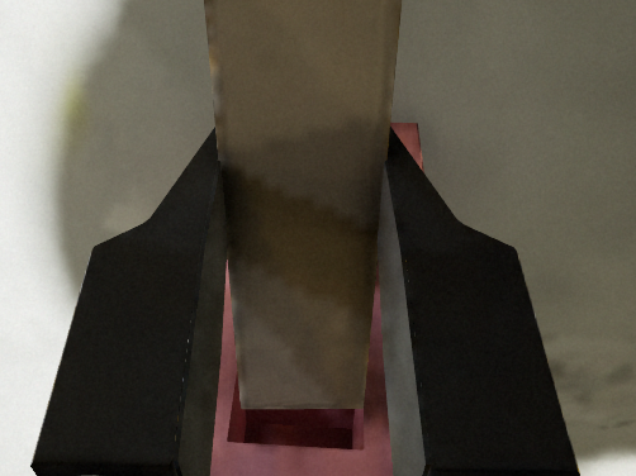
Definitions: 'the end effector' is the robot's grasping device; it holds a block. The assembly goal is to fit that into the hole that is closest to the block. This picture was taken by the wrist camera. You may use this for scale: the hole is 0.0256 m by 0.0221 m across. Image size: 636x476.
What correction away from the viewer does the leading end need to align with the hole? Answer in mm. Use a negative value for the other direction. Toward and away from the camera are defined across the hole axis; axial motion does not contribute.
-2.2

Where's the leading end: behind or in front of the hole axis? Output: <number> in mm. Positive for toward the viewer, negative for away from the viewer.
-2.2

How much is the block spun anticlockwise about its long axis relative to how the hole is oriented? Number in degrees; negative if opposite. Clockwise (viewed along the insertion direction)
4

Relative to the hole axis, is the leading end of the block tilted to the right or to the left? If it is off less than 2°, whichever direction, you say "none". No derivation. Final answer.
none

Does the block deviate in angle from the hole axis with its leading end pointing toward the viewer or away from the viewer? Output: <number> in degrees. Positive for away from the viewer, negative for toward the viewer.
-7

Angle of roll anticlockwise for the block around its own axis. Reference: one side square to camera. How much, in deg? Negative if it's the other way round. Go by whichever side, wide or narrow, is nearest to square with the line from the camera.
1
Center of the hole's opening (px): (298, 396)
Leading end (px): (301, 371)
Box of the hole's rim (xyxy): [226, 349, 364, 450]
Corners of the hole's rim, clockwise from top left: (240, 349), (362, 355), (364, 450), (226, 441)
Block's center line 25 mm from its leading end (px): (301, 270)
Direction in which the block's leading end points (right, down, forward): [0.03, 0.76, 0.64]
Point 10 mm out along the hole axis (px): (298, 365)
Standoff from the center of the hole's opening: 5.3 mm
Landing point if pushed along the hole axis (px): (300, 387)
